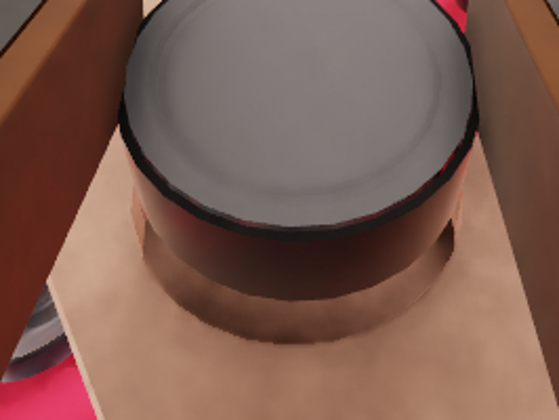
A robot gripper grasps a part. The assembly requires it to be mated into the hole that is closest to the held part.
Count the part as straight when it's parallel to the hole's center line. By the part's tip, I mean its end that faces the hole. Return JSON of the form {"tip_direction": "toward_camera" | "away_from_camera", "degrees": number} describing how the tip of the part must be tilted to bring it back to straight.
{"tip_direction": "toward_camera", "degrees": 4}

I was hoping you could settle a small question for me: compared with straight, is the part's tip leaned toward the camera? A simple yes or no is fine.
No
